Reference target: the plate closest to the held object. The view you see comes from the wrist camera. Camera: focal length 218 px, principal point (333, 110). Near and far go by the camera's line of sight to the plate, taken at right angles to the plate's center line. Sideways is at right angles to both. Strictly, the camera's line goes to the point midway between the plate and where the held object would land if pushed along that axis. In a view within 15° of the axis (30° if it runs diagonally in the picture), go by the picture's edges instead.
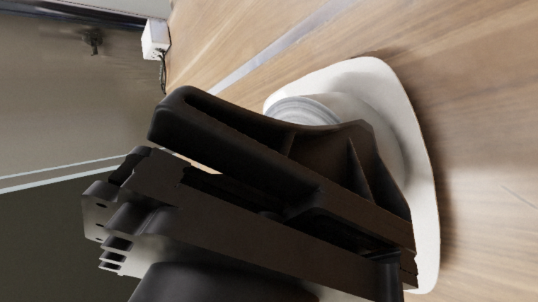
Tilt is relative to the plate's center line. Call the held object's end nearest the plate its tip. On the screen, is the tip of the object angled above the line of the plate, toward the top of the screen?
Yes

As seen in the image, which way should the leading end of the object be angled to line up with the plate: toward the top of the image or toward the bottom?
bottom

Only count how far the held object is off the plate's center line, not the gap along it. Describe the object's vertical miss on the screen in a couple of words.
Too far up

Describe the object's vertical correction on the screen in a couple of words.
Move it down

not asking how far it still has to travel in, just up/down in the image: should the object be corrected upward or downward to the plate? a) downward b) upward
a

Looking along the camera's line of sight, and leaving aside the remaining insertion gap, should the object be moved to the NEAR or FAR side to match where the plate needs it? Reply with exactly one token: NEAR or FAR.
FAR

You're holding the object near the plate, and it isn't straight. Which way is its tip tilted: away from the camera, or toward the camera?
away

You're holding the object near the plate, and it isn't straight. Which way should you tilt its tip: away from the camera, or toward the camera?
toward
